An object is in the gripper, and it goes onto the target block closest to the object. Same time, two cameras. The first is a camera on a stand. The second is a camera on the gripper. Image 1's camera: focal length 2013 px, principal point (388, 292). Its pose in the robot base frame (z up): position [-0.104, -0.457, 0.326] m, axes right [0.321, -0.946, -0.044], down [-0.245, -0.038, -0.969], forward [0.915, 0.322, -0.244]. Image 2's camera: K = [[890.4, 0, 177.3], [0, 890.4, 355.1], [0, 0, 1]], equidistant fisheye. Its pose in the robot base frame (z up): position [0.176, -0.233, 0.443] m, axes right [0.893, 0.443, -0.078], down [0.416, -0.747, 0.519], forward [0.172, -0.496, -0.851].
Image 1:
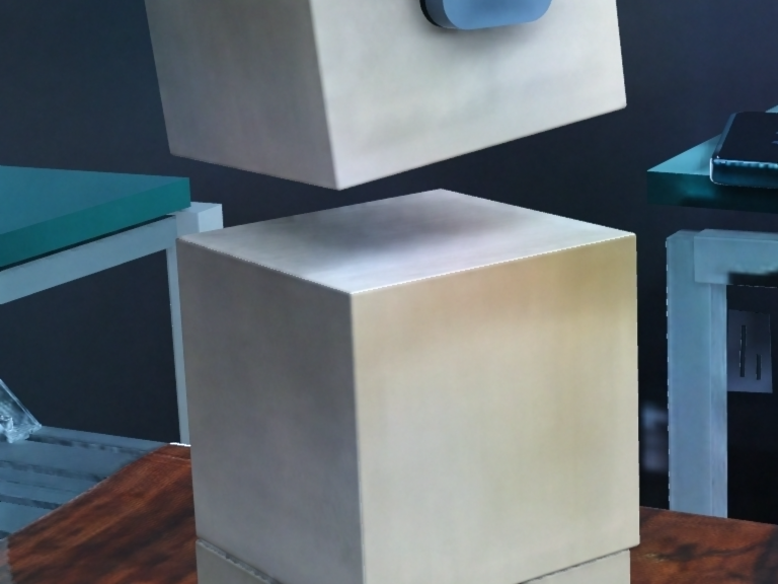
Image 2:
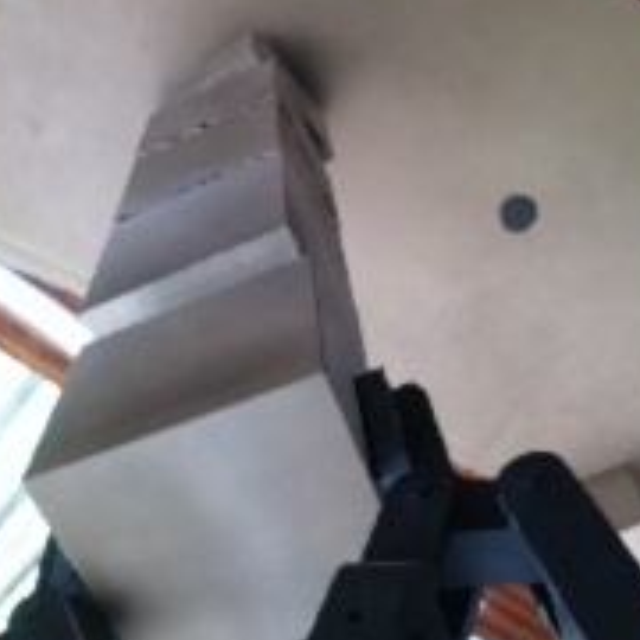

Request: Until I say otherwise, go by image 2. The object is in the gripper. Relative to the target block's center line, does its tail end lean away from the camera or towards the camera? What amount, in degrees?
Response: 6° towards

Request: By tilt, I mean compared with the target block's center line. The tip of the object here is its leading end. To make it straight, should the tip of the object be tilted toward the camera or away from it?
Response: The tip should be tilted 6° toward the camera.

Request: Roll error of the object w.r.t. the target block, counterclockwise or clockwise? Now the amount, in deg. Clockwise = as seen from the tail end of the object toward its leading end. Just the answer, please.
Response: 1° clockwise

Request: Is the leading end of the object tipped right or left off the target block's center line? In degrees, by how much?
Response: 1° right

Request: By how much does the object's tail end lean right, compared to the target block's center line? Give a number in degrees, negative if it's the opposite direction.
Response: -1

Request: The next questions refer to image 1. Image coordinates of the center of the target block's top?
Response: (401, 234)

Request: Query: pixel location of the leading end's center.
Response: (392, 132)

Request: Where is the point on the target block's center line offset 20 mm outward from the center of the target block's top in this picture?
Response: (396, 124)

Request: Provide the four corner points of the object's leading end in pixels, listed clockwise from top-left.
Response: (169, 155), (436, 84), (628, 107), (338, 191)

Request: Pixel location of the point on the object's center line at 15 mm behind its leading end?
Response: (380, 49)

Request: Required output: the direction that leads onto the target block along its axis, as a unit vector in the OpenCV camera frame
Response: [0.04, 0.97, 0.24]

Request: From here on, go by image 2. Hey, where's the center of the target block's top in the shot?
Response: (231, 366)

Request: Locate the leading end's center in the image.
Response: (244, 406)

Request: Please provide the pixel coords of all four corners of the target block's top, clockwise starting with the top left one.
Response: (74, 314), (289, 223), (378, 416), (182, 485)

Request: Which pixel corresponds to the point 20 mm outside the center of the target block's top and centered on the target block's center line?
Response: (229, 410)

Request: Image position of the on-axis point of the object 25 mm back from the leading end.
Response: (241, 461)

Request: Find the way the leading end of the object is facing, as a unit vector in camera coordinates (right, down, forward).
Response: [0.09, -0.43, 0.90]

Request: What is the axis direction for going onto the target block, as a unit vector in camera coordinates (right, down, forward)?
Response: [0.08, -0.52, 0.85]

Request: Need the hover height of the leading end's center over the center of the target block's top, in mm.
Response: 18.0

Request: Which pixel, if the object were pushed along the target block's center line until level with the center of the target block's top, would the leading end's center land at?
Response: (245, 366)

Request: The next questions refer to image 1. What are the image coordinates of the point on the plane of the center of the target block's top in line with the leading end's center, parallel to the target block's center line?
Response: (397, 230)
